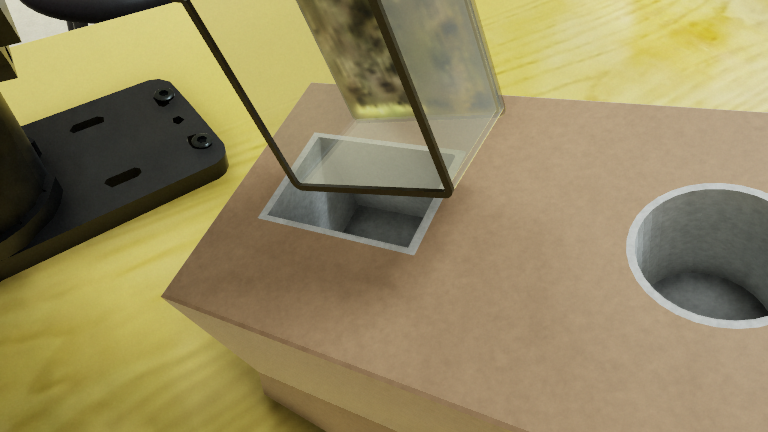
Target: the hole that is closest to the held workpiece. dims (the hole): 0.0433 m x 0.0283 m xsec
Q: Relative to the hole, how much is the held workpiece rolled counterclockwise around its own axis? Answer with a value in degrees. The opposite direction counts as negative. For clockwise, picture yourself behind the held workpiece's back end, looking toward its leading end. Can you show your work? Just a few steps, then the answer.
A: Across its leading end, its midline runs from [329, 155] to [484, 155]
Matched to the hole, that would run from [330, 154] to [484, 156]
So it's rolled about 1° counterclockwise
Final answer: 1
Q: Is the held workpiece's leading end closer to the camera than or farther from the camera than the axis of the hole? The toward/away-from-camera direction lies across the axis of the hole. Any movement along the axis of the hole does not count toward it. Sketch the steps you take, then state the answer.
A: Leading end at [399, 155], hole at [358, 185]
Gap along the axis ≈ 13.8 mm
Pushed straight in, it lands at [416, 193]
Its miss has a component of 33.5 px closer to the camera
Scale that way ≈ 2.89 px/mm
Offset = 33.5 / 2.89 = 11.6 mm
Final answer: closer
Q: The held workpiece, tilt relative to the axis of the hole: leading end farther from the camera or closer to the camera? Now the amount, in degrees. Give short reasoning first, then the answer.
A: Leading end at [399, 155]
30 mm back along its center line: [343, 30]
If it were straight, that would be at [349, 44]
The difference has a component of 19.2 px farther from the camera
At about 2.86 px/mm, that's 19.2 / 2.86 = 6.7 mm
Its back end leans asin(6.7 / 30) = 13° that way, so its leading end points closer to the camera
Final answer: closer, 13 deg
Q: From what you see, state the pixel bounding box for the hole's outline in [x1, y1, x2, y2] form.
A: [267, 136, 455, 248]
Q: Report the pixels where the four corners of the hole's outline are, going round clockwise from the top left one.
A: [318, 136], [455, 154], [409, 248], [267, 215]
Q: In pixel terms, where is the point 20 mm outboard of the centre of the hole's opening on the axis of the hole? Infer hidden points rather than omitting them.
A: [327, 130]
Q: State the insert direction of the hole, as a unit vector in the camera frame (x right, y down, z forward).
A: [0.32, 0.59, 0.74]
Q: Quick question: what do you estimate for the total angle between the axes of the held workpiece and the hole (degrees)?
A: 13 deg
